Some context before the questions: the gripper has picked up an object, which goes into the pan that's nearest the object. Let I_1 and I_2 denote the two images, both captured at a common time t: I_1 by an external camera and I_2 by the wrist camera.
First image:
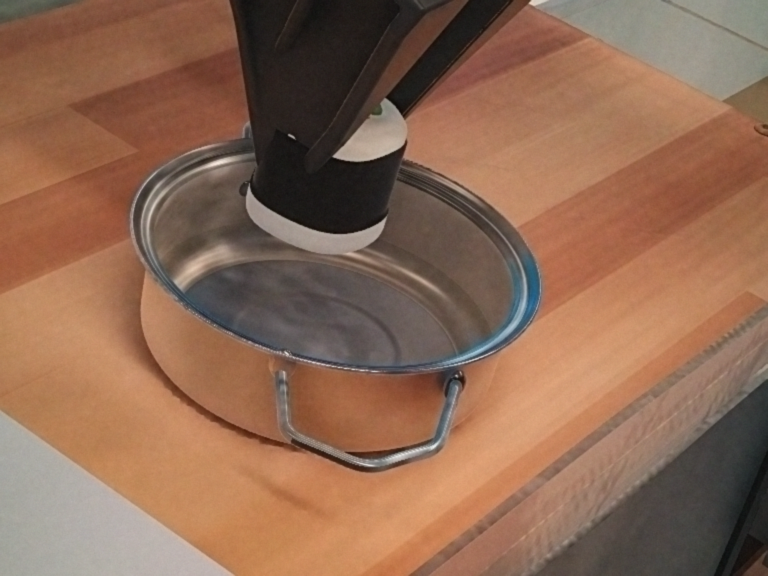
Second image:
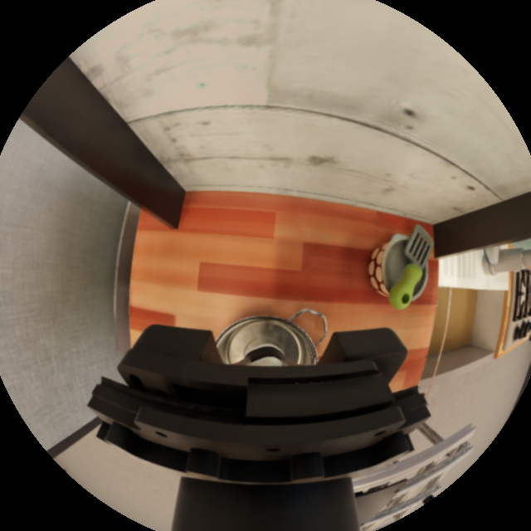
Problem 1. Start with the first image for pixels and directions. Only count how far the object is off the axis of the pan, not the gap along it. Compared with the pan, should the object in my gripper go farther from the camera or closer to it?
It should go closer to the camera.
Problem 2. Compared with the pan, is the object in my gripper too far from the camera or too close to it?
It's too far from the camera.
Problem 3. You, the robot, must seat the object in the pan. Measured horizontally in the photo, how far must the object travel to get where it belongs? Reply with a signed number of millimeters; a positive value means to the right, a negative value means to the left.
+7.4 mm
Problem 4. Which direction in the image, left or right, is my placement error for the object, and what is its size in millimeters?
Left, 7.4 mm
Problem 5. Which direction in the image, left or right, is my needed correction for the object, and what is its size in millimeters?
Right, 7.4 mm
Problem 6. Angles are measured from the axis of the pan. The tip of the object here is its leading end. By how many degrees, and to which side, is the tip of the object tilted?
3° to the left
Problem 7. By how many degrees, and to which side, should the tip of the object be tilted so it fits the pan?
3° to the right
